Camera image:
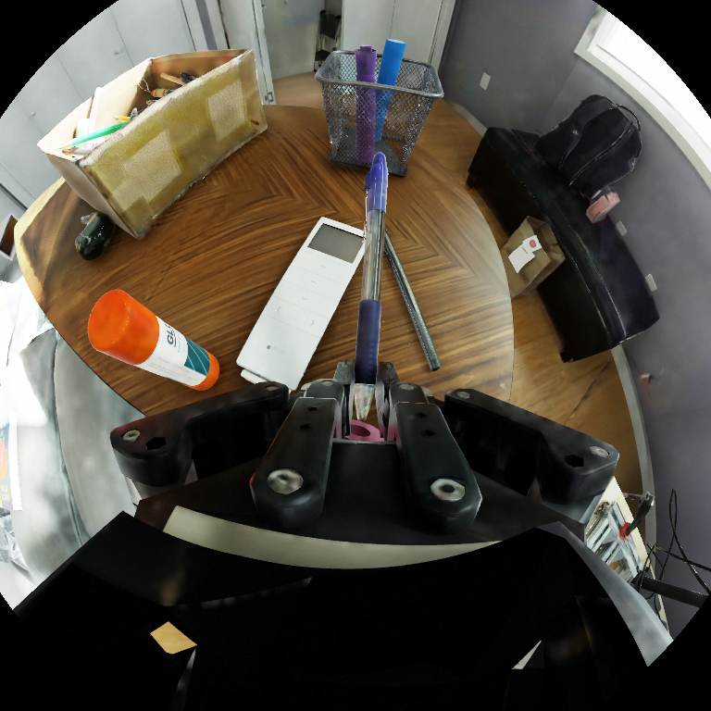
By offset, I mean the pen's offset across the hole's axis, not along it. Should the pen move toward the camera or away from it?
toward
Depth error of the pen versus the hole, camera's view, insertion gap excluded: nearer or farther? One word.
farther
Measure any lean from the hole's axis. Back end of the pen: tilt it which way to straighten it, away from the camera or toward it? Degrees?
Toward the camera, 5°
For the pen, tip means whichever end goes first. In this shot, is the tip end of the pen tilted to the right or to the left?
It's tilted to the right.
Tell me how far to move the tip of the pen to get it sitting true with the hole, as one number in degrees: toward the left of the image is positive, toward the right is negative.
13°
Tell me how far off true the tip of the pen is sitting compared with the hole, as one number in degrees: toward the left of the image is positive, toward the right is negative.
-13°
